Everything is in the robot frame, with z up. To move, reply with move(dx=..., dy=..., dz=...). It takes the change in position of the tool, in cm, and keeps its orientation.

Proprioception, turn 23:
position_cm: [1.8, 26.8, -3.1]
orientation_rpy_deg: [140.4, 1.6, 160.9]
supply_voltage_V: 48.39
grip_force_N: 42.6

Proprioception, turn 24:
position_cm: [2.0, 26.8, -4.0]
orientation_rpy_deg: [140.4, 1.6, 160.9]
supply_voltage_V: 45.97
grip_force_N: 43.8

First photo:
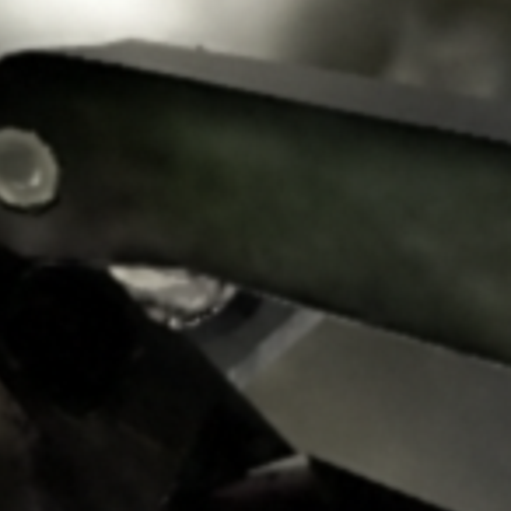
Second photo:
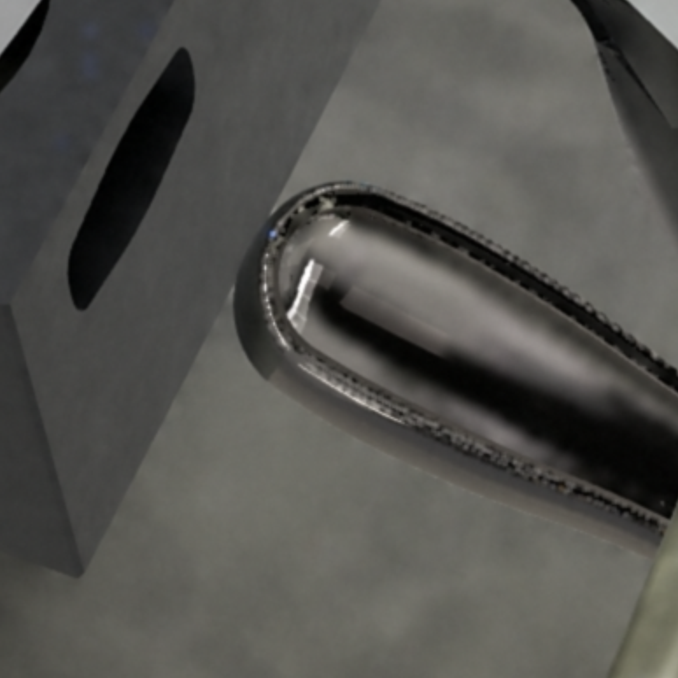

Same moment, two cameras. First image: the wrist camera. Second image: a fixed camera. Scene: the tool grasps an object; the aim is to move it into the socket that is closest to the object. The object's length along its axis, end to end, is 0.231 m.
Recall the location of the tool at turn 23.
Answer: [1.8, 26.8, -3.1]
